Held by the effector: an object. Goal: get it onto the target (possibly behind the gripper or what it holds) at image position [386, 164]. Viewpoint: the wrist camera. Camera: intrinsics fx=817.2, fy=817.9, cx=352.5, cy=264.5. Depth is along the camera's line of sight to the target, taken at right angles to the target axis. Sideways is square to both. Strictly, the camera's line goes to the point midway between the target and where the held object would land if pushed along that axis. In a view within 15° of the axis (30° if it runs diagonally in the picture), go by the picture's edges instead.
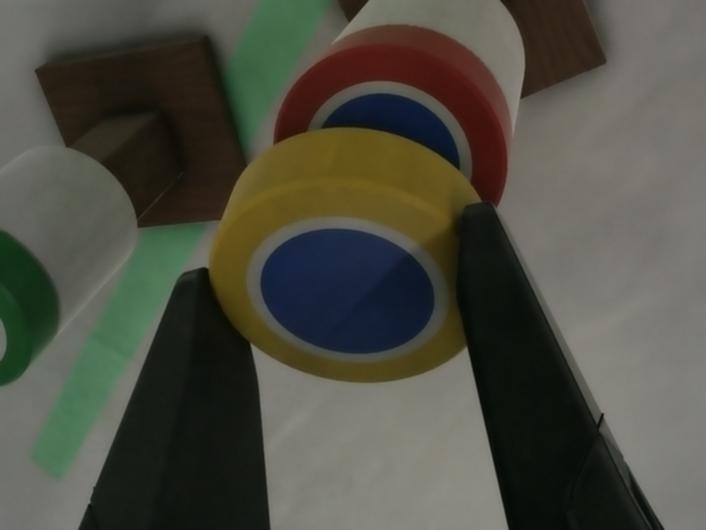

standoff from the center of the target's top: 18 mm
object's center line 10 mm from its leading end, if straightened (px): (342, 269)

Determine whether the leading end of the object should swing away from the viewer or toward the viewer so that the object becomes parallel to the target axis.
away

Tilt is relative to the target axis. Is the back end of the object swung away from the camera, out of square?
Yes
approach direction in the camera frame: [0.23, -0.51, 0.83]
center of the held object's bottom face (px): (358, 236)

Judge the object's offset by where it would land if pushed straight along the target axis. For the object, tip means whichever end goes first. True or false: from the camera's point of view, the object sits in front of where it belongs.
False

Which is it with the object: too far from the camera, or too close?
Too far from the camera, 4 mm.
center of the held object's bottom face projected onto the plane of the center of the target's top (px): (381, 185)
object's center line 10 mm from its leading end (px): (349, 281)
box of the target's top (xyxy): [273, 47, 506, 266]
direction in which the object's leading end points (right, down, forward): [0.13, -0.68, 0.72]

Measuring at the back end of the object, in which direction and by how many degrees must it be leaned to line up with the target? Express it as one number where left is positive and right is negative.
+9.3°

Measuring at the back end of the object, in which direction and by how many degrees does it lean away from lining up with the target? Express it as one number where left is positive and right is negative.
-9.3°
